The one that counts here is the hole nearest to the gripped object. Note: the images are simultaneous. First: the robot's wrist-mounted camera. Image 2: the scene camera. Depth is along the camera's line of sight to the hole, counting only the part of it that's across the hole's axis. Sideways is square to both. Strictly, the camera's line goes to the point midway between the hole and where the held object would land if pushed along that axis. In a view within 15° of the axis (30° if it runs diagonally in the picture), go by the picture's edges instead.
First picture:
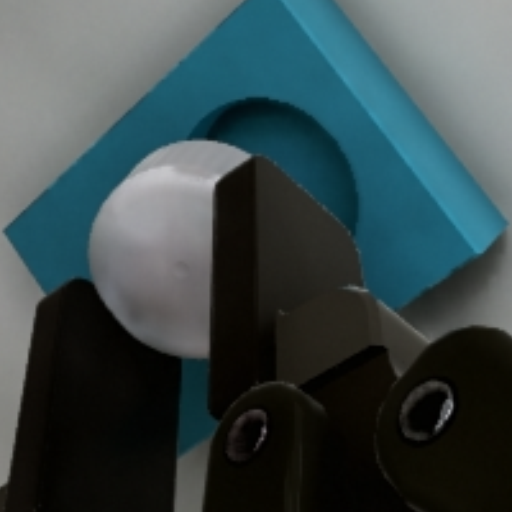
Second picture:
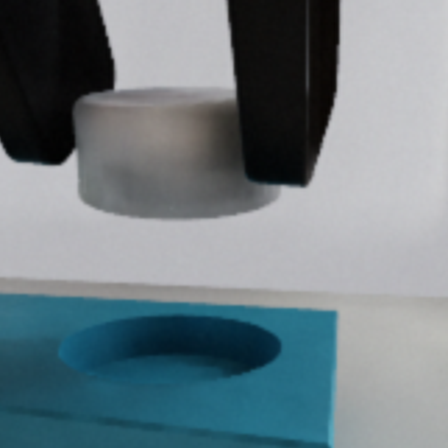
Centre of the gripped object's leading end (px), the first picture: [207, 232]
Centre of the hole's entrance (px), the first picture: [262, 197]
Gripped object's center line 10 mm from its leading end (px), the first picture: [186, 262]
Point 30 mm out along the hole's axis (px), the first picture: [167, 247]
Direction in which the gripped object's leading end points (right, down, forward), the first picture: [0.28, -0.28, 0.92]
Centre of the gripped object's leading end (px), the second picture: [179, 188]
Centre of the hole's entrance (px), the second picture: [170, 342]
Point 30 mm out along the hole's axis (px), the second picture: [166, 136]
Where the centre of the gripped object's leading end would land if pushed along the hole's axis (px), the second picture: [182, 345]
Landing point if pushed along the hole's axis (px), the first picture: [275, 196]

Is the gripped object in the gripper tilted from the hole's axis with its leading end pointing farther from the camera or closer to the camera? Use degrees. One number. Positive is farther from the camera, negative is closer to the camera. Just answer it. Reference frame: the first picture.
+6

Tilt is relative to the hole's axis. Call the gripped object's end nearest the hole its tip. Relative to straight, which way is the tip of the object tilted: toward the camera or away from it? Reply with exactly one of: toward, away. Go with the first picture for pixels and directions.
away

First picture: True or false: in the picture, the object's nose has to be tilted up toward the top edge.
False

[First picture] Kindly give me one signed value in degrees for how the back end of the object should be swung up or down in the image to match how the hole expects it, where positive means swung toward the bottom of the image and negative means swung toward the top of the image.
-12°

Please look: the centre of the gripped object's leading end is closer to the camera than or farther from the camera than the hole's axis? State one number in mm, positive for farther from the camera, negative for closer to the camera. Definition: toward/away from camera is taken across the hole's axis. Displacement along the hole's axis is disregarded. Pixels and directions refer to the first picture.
-2

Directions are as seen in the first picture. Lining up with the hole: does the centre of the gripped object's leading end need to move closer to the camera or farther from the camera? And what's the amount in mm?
Farther, 2 mm
